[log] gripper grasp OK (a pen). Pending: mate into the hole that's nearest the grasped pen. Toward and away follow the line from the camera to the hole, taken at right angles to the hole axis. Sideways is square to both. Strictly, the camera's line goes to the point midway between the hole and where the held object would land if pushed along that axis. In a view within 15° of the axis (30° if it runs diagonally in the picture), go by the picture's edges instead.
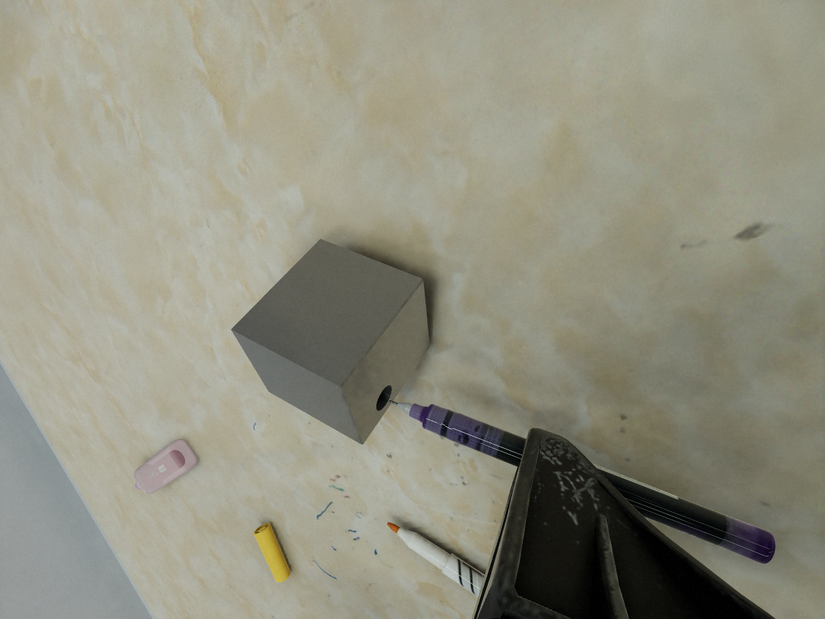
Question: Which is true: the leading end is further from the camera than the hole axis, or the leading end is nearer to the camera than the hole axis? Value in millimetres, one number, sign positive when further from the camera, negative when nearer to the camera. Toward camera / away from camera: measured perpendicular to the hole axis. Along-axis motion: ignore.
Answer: -8
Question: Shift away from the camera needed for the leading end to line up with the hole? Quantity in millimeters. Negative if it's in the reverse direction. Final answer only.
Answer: 8
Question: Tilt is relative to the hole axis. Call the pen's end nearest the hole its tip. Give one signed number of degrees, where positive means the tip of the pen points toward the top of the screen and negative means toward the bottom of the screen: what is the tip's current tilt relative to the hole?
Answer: -6
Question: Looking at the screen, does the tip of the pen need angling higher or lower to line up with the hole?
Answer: Higher
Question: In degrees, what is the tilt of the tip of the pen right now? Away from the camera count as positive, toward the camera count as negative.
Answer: -6°
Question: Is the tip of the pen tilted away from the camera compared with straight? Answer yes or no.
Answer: no
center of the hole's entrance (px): [384, 398]
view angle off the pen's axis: 76°
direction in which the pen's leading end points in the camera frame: [-0.92, -0.30, 0.26]
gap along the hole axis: 6 mm
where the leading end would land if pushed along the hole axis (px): [376, 394]
